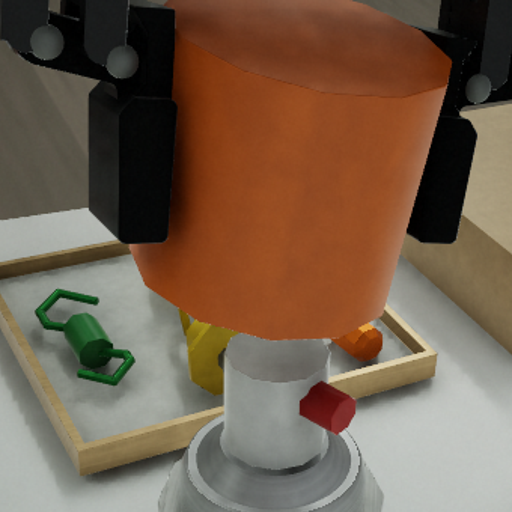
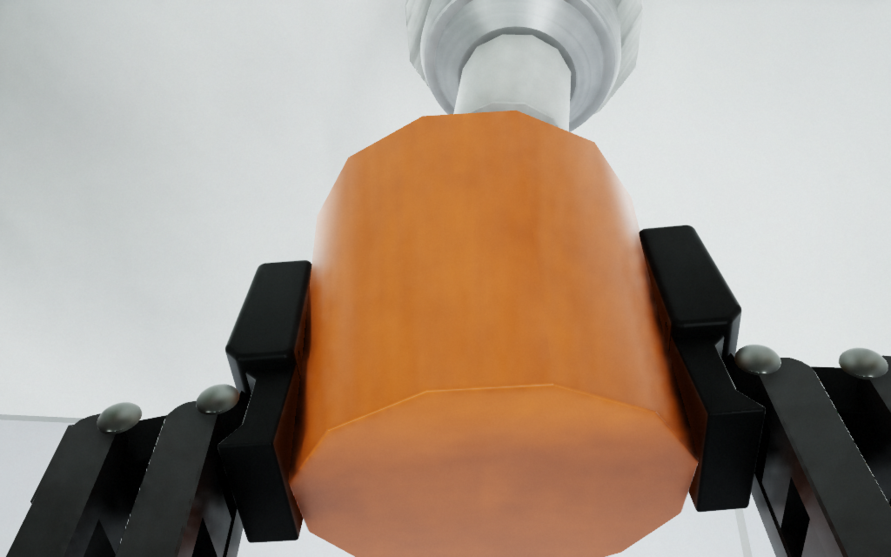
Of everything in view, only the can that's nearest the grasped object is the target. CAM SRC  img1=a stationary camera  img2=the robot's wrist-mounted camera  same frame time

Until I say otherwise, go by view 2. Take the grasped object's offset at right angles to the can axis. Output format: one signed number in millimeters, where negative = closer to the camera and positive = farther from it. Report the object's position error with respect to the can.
1.0
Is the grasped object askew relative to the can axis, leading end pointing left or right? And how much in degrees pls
9 deg left
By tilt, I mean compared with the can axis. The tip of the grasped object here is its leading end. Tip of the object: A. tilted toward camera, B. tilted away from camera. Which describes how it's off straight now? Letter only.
A
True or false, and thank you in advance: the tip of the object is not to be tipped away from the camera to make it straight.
False
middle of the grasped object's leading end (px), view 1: (262, 266)
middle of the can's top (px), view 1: (277, 351)
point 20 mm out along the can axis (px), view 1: (280, 251)
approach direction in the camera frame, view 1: [-0.08, 0.82, 0.57]
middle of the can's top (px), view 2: (507, 152)
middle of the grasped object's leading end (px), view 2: (474, 234)
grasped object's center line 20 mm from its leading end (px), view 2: (482, 350)
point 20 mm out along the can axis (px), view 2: (497, 242)
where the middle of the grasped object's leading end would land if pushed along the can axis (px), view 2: (486, 155)
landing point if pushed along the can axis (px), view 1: (260, 356)
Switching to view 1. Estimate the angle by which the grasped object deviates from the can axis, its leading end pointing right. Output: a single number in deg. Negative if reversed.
-9
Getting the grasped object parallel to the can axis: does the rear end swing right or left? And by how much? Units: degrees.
9 deg left
